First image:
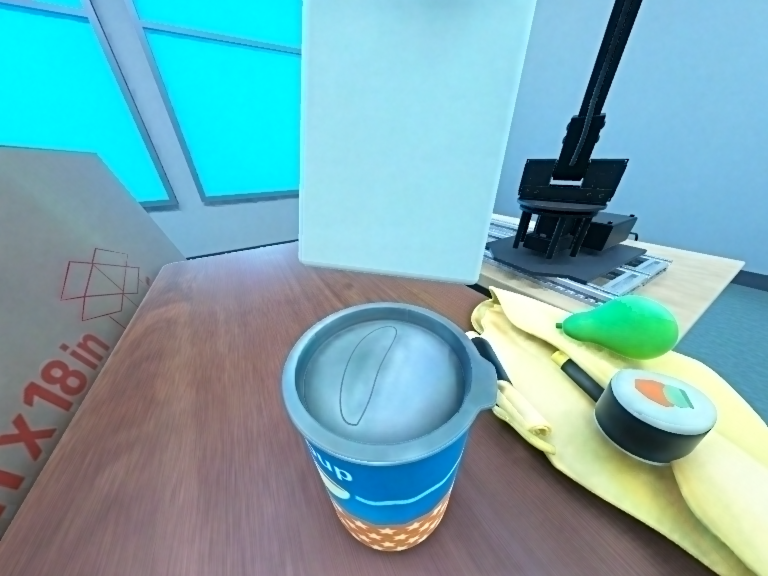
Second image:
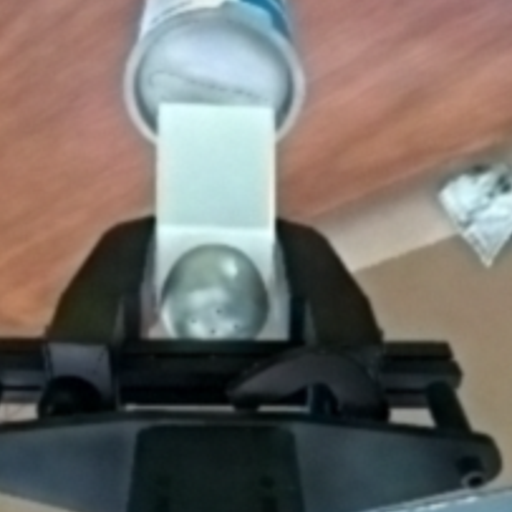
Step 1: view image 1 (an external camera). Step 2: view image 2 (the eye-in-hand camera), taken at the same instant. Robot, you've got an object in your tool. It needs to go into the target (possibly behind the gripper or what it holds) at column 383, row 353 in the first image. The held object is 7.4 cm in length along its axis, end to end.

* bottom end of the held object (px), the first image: [390, 248]
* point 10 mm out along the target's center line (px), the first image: [382, 330]
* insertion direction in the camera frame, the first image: [0.02, 0.87, 0.49]
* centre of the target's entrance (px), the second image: [213, 95]
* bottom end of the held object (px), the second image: [214, 154]
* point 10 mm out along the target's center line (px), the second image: [213, 110]
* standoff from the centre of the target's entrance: 38.3 mm
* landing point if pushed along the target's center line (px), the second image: [214, 88]
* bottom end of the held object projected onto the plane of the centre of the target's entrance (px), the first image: [391, 354]

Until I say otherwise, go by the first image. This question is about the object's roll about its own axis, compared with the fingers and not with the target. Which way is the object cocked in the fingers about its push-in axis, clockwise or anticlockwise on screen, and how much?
clockwise, 2.0°

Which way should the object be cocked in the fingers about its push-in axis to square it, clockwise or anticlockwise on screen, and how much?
anticlockwise, 2.0°

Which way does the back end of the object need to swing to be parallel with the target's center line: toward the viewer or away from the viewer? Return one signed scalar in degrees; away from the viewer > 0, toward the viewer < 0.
0.7

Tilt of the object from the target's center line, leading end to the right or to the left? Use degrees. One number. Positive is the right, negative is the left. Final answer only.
-6.7

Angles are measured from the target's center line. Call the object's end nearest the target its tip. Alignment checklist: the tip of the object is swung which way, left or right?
left
